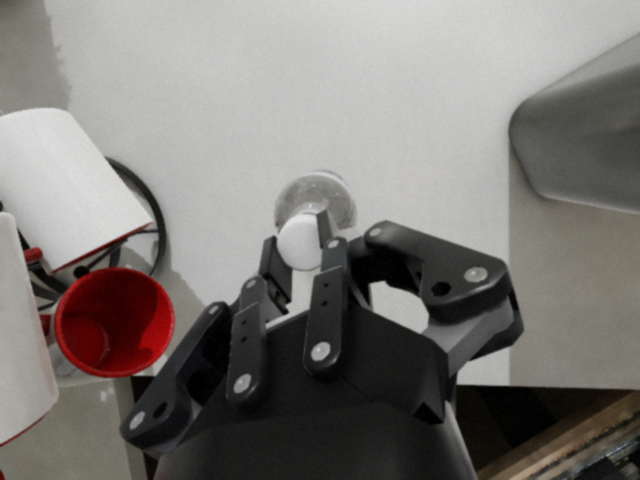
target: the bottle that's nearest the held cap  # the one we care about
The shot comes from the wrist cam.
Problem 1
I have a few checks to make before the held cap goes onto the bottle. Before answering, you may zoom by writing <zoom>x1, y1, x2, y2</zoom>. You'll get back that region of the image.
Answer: <zoom>270, 170, 390, 290</zoom>
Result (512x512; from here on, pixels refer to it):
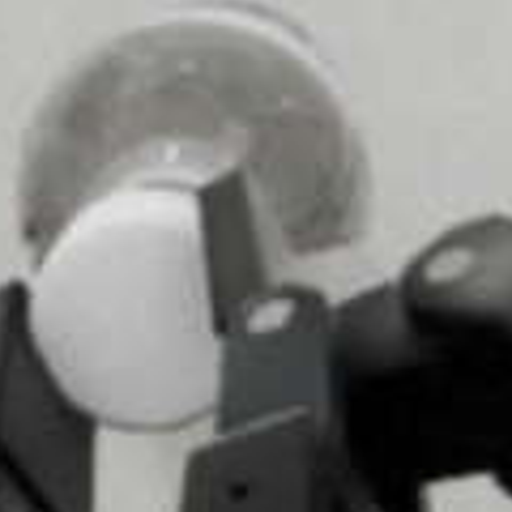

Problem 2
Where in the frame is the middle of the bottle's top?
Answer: [173, 246]

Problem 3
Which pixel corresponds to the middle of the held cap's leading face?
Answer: [153, 297]

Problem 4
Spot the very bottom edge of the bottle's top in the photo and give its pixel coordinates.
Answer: [174, 347]

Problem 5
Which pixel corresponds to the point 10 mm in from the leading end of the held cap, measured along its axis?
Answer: [146, 316]

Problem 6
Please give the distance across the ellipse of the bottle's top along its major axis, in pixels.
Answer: 208

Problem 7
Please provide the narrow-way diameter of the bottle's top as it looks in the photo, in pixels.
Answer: 200

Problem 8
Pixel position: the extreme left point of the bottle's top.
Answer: [70, 245]

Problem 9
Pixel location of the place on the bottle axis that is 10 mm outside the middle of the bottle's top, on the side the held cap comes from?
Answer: [168, 260]

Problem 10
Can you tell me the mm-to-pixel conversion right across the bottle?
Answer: 6.4

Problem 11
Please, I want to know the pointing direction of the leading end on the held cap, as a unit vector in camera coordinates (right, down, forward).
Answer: [0.05, -0.24, 0.97]

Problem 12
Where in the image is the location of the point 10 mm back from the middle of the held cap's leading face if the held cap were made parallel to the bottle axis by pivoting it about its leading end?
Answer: [146, 315]

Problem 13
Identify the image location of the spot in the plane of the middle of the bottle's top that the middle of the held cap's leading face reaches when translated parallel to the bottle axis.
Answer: [168, 257]

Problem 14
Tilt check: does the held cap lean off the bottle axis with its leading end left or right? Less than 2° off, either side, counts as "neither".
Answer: neither

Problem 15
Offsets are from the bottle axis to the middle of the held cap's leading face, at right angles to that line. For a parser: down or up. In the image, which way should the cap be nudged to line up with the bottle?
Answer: up

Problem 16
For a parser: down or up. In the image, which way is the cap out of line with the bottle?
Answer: down
